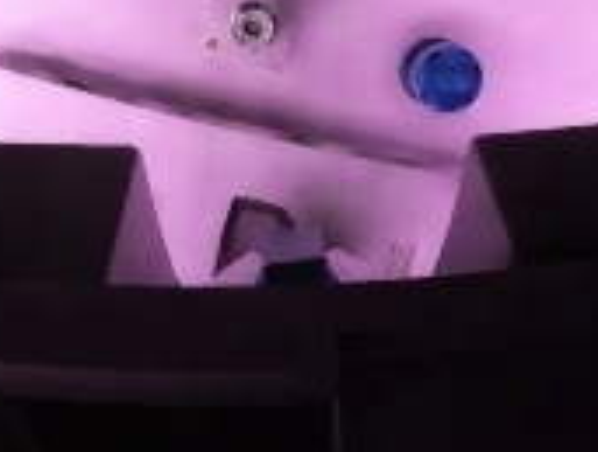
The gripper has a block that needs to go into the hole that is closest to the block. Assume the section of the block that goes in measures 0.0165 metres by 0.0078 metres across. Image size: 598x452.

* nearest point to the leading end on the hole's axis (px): (255, 258)
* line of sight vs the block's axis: 20°
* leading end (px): (295, 266)
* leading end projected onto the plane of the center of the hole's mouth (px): (294, 263)

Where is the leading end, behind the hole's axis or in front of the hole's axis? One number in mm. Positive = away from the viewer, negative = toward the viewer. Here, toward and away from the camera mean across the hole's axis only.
+3.2

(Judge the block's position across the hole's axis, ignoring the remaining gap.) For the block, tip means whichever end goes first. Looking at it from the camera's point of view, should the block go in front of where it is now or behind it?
front

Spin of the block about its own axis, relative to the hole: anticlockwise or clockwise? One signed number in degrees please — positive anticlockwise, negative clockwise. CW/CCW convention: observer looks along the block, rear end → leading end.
+22

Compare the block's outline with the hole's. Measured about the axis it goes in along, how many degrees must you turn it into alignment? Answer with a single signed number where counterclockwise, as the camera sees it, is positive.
-22 degrees
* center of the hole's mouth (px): (255, 256)

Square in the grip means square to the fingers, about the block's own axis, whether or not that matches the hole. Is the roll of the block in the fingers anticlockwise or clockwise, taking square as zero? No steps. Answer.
anticlockwise
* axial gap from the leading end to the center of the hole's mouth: 1.5 mm
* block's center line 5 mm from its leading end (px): (295, 275)
